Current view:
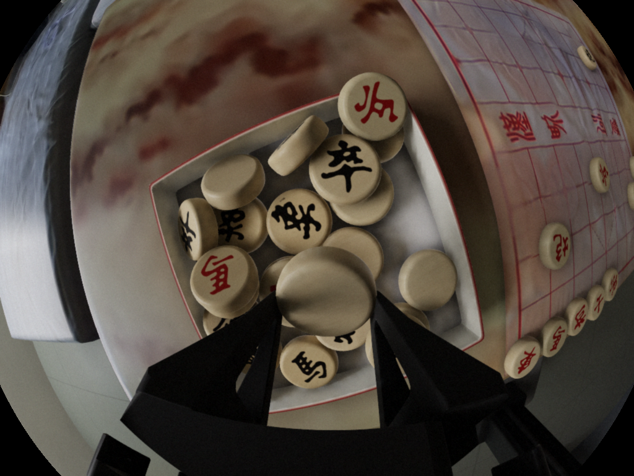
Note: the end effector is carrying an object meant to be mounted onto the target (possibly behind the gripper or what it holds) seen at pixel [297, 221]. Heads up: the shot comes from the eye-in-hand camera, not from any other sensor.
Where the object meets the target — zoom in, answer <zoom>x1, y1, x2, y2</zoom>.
<zoom>200, 130, 440, 370</zoom>
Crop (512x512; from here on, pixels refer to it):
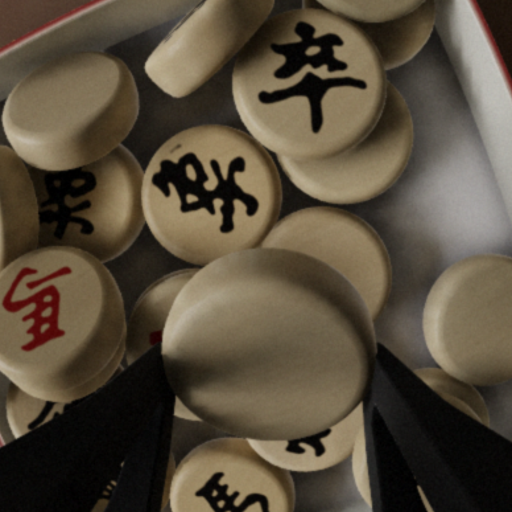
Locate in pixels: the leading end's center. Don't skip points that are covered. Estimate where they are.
(271, 329)
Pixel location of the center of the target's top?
(208, 194)
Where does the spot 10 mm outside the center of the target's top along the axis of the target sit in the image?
(203, 193)
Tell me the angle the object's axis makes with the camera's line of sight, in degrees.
37.0
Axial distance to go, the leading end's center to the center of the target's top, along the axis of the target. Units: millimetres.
Unclear from nearly end-on: about 40 to 58 mm. A side view would settle it.
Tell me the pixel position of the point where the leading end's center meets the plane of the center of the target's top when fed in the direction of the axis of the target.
(274, 296)
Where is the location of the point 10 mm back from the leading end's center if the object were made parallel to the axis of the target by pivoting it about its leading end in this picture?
(270, 340)
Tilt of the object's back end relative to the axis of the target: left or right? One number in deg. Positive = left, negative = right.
2.0
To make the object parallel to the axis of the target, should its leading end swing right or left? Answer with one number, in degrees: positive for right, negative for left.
-2.0
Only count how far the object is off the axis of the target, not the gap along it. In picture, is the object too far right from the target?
Yes
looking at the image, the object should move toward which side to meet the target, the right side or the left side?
the left side
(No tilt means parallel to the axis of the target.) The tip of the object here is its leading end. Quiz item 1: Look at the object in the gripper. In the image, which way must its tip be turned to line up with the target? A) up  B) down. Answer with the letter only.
B
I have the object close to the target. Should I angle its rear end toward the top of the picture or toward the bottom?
Top
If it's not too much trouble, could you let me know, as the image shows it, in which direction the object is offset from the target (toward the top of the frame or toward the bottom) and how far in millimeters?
Toward the bottom of the frame, 32.1 mm
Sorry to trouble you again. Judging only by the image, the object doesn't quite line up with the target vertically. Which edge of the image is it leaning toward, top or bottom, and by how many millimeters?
Bottom, 32.1 mm
